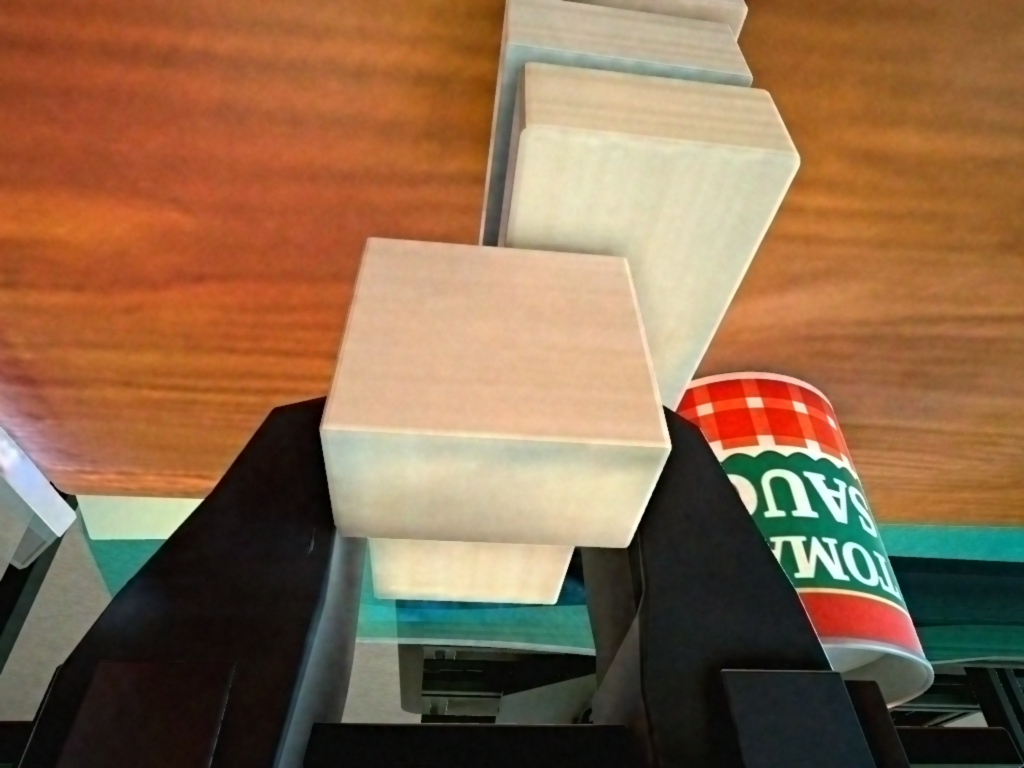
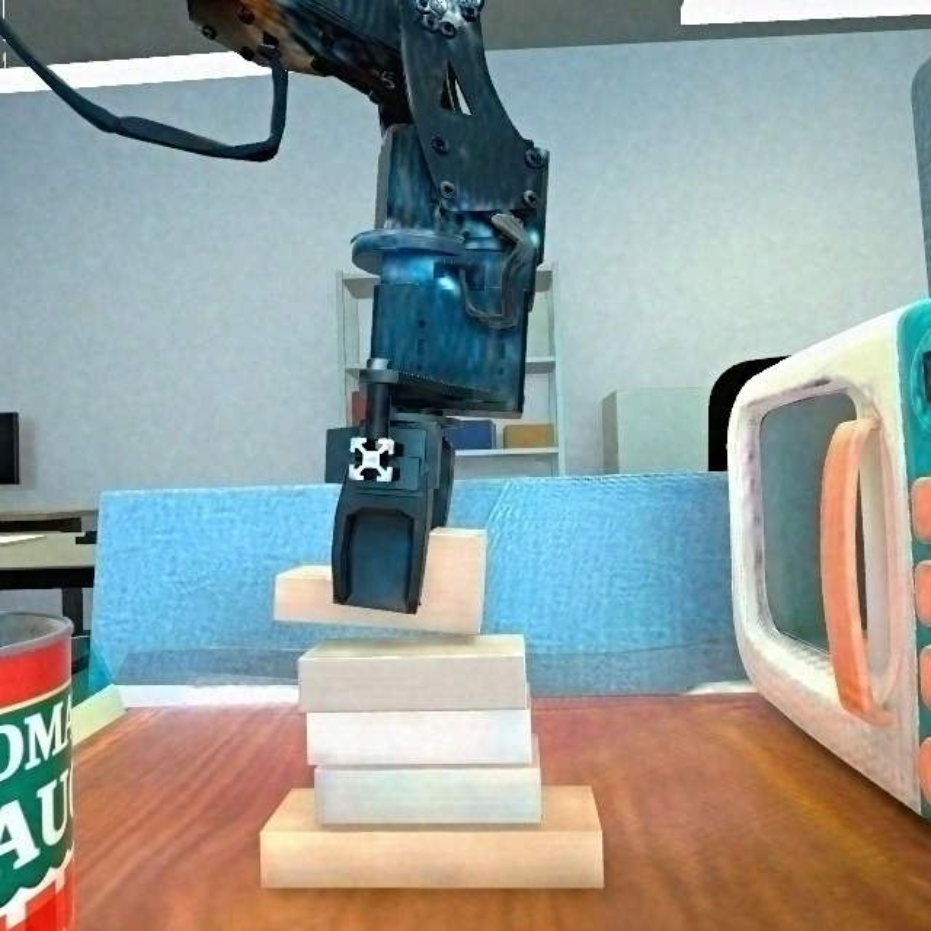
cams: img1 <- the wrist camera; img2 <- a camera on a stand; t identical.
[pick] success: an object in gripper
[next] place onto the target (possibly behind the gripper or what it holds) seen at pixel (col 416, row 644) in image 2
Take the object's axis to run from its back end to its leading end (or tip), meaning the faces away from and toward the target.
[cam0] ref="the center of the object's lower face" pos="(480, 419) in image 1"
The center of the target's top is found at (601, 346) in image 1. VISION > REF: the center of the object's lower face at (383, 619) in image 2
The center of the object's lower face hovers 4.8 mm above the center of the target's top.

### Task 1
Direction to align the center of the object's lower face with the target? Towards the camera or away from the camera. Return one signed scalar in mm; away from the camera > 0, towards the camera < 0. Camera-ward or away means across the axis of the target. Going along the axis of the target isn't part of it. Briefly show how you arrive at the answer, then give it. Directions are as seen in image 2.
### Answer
Image 2: leading end at (383, 619), target at (416, 644)
Image 1: leading end at (480, 419), target at (601, 346)
Let g be the gap along the axis, d the offset away from image 2's camera, and s the offset to the right in image 2
s ≈ -9.6 mm
In image 2 it looks 8.1 mm out along the axis: 0.98 g + 0.2 d = 8.1
In image 1 it looks -18.4 mm across the axis (right is positive): -0.99 d + 0.14 s = -18.4
Solving: g = 4.7 mm, d = 17.2 mm
So: -17.2
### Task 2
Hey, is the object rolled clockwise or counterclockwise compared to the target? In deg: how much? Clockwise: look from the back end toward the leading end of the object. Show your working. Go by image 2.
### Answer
Across its leading end, its midline runs from (286, 612) to (481, 625)
Matched to the target, that would run from (287, 612) to (481, 625)
So it's rolled about 1° counterclockwise
So: 1 degree counterclockwise
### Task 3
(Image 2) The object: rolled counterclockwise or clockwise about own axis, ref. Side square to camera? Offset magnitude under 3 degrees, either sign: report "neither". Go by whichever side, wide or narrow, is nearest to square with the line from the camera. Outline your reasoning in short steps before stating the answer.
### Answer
Across its leading end, its midline runs from (286, 612) to (481, 625)
Square to the camera, that would run from (283, 615) to (480, 622)
So it's rolled about 9° clockwise
So: clockwise
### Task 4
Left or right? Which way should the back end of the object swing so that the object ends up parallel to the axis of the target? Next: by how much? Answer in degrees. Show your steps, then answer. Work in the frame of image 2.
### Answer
Leading end at (383, 619)
10 mm back along its center line: (385, 586)
If it were straight, that would be at (382, 586)
The difference has a component of 2.9 px right
At about 3.29 px/mm, that's 2.9 / 3.29 = 0.9 mm
Its back end leans asin(0.9 / 10) = 5° that way, so its leading end points left
So: 5 degrees left
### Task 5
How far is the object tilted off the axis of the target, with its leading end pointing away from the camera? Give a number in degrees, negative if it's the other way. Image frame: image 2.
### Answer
1
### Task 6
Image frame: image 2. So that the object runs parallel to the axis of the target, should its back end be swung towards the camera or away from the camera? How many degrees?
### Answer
1 degree away
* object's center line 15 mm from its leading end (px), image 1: (478, 507)
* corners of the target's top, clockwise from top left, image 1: (518, 124), (811, 155), (648, 471), (474, 461)
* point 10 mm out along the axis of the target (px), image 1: (608, 404)
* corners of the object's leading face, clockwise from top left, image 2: (272, 621), (299, 605), (482, 617), (479, 635)
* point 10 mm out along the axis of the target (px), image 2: (415, 609)
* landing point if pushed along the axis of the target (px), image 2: (383, 635)
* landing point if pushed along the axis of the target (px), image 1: (481, 393)
